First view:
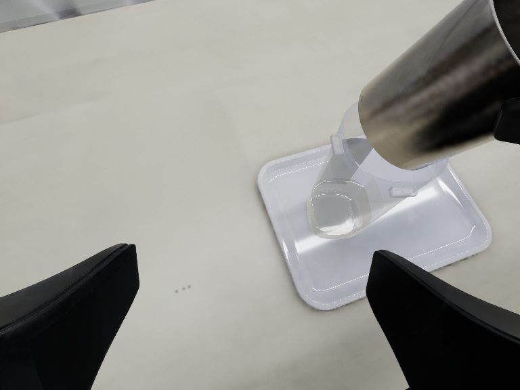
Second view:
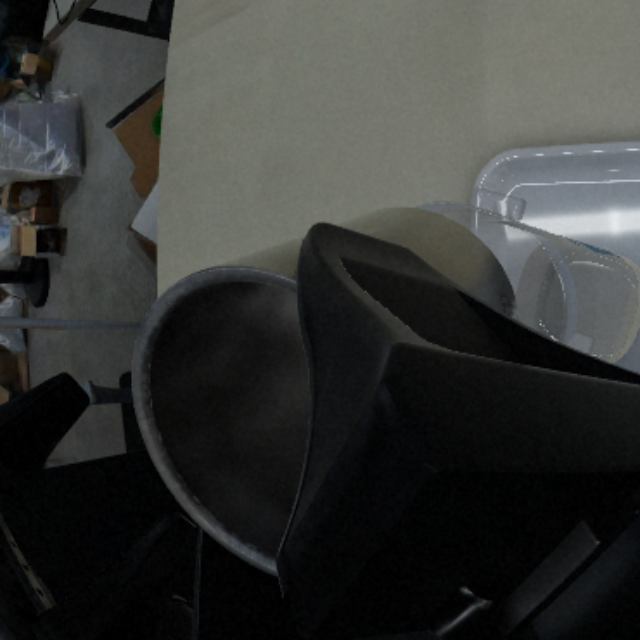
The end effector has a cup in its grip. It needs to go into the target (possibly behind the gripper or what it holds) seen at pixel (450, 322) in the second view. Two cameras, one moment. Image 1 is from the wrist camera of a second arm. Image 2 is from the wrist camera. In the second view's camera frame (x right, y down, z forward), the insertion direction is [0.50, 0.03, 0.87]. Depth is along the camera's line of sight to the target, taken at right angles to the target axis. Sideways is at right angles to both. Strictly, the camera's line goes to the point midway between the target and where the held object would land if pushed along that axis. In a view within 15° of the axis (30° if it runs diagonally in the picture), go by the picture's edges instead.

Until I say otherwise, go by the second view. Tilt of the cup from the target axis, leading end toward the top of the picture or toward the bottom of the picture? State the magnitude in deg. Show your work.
Leading end at [406, 320]
50 mm back along its center line: [333, 386]
If it were straight, that would be at [287, 332]
The difference has a component of 58.2 px toward the bottom of the picture
At about 4.3 px/mm, that's 58.2 / 4.3 = 13.5 mm
Its rear end leans asin(13.5 / 50) = 16° that way, so its leading end points toward the top of the picture
=> 16° up
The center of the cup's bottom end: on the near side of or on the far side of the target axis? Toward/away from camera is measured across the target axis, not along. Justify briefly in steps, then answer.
The second view: leading end at [406, 320], target at [450, 322]
The first view: leading end at [400, 122], target at [394, 137]
Let g be the gap along the axis, d the offset away from the second view's camera, and s the offset downward in the second view
s ≈ -2.1 mm
In the second view it looks 13.2 mm out along the axis: 0.5 g + 0.86 d + 0.01 s = 13.2
In the first view it looks 10.3 mm out along the axis: 0.69 g - 0.68 d - 0.25 s = 10.3
Solving: g = 18.6 mm, d = 4.5 mm
=> Far side
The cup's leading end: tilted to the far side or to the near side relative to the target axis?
Far side
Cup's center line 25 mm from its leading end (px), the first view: [432, 102]
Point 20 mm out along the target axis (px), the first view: [408, 120]
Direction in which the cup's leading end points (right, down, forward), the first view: [-0.35, 0.24, 0.90]
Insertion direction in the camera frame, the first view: [-0.05, 0.40, 0.91]
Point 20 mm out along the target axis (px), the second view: [416, 326]
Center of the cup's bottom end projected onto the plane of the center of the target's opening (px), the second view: [437, 317]
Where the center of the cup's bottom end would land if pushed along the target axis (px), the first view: [387, 138]
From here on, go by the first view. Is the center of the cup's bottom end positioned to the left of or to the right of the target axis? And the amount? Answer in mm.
3.6 mm left
